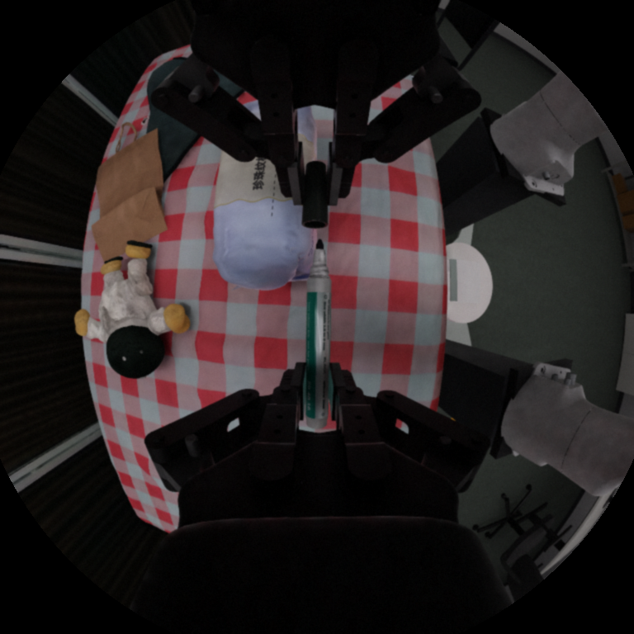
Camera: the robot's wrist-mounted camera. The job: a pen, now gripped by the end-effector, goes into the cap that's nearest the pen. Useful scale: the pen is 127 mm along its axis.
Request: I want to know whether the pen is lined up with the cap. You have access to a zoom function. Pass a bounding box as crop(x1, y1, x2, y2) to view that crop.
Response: crop(270, 190, 370, 290)
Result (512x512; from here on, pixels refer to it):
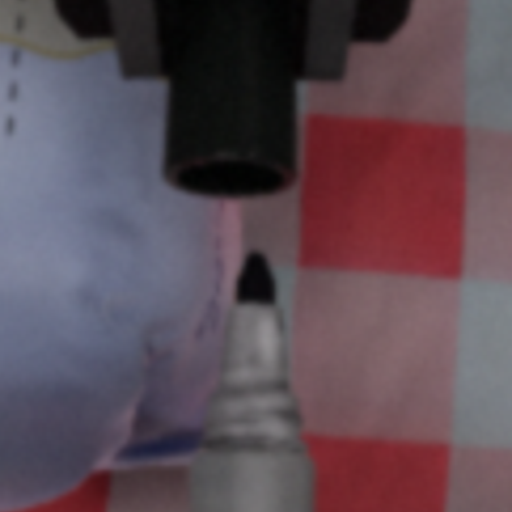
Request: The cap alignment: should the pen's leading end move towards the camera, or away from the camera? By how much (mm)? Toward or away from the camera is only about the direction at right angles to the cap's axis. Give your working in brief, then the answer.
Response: Leading end at (256, 252), cap at (230, 178)
Gap along the axis ≈ 6.2 mm
Pushed straight in, it lands at (256, 207)
Its miss has a component of 28.2 px away from the camera
Scale that way ≈ 2.43 px/mm
Offset = 28.2 / 2.43 = 11.6 mm
So: Towards, 11.6 mm
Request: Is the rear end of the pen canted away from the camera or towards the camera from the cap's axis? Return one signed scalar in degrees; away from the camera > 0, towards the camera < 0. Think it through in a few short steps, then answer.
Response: If it were straight, the pen would be seen about 75° from end-on
It's seen about 74° from end-on
Its rear end leans 75 - 74 = 1° towards the camera, so its leading end points away from the camera
So: -1
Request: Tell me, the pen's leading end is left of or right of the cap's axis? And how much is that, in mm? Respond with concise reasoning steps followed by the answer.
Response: Leading end at (256, 252), cap at (230, 178)
Gap along the axis ≈ 6.2 mm
Pushed straight in, it lands at (256, 207)
Its miss has a component of 26.3 px right
Scale that way ≈ 8.07 px/mm
Offset = 26.3 / 8.07 = 3.3 mm
So: Right, 3.3 mm
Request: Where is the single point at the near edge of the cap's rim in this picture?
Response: (230, 161)
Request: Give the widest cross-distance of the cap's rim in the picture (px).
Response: 107 px
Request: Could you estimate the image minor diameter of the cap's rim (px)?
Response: 33 px
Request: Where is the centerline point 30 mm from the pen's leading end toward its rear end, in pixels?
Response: (252, 483)
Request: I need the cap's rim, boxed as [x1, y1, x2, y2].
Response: [177, 161, 283, 194]
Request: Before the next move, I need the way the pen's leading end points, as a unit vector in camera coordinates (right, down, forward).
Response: [0.02, -1.00, -0.05]
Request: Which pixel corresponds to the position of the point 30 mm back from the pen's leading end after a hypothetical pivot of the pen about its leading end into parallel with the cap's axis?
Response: (253, 484)
